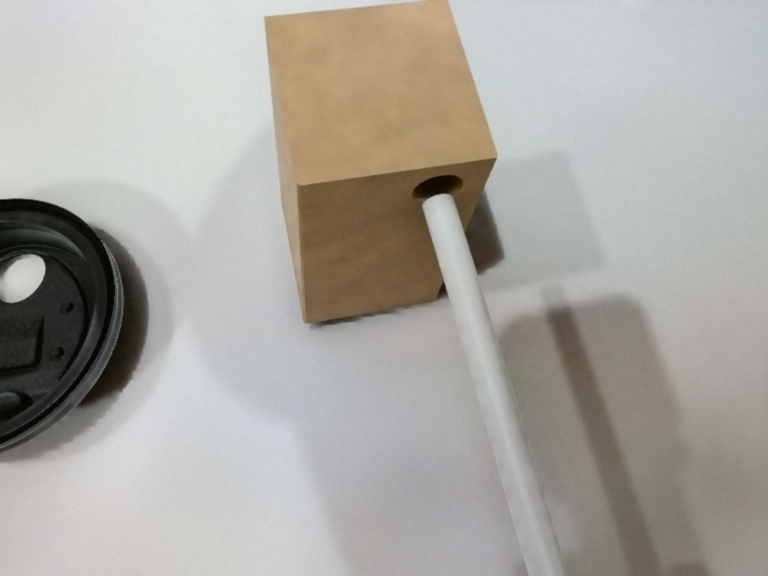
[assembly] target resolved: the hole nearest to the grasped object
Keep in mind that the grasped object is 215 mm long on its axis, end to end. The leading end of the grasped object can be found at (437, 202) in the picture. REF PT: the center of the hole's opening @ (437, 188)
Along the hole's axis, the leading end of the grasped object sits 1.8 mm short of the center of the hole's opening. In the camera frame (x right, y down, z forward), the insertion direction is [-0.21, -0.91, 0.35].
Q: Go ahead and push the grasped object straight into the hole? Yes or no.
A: No. Shift the grasped object 3 mm toward the viewer. Then guide it straight in.

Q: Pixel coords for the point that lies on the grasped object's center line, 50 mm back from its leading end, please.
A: (496, 406)

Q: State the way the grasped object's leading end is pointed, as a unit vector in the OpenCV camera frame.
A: [-0.22, -0.91, 0.34]

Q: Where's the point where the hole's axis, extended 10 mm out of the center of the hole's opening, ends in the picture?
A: (448, 226)

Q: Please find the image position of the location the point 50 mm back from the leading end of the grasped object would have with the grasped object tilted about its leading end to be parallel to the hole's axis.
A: (494, 406)

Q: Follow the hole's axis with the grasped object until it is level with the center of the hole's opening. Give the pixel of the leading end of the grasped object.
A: (435, 195)
